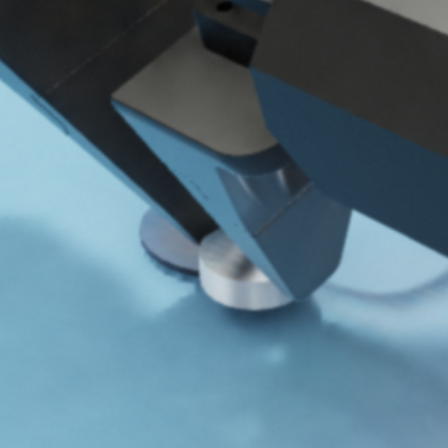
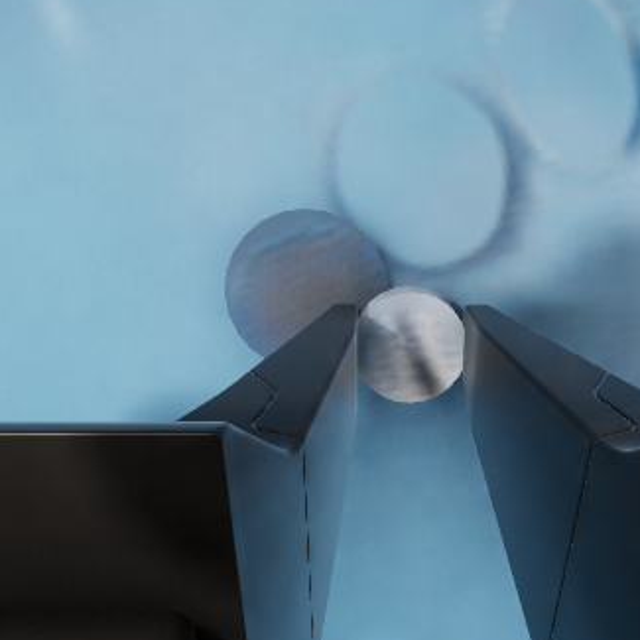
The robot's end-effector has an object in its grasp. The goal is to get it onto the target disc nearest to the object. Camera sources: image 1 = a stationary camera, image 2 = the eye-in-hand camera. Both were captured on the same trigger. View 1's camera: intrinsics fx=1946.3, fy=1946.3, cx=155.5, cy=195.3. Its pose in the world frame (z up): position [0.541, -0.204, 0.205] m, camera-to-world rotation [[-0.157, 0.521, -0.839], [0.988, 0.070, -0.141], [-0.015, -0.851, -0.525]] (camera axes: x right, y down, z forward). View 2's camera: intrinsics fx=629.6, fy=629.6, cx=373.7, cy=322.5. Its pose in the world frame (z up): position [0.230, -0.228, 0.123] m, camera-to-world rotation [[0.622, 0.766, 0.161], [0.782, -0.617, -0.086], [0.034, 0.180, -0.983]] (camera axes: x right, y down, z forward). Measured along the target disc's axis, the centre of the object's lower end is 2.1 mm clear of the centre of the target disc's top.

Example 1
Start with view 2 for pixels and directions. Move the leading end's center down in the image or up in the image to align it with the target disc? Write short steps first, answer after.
Leading end at (407, 340), target disc at (306, 291)
Gap along the axis ≈ 2.1 mm
Pushed straight on, it lands at (406, 337)
Its miss has a component of 46.8 px down in the image
Scale that way ≈ 5.33 px/mm
Offset = 46.8 / 5.33 = 8.8 mm
Final answer: up
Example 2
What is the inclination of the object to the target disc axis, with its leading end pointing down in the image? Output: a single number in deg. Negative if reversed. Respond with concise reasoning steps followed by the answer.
Leading end at (407, 340)
10 mm back along its center line: (412, 355)
If it were straight, that would be at (412, 352)
The difference has a component of 2.8 px down in the image
At about 5.8 px/mm, that's 2.8 / 5.8 = 0.5 mm
Its tail end leans asin(0.5 / 10) = 3° that way, so its leading end points up in the image
Final answer: -3
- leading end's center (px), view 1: (256, 276)
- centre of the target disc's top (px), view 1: (219, 227)
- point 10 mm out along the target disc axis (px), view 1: (219, 181)
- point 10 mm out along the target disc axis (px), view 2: (302, 299)
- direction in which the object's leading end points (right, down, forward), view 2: [-0.02, -0.23, 0.97]
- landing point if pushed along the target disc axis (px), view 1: (256, 286)
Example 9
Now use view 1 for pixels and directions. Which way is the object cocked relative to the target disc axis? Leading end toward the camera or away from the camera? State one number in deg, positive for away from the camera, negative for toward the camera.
2
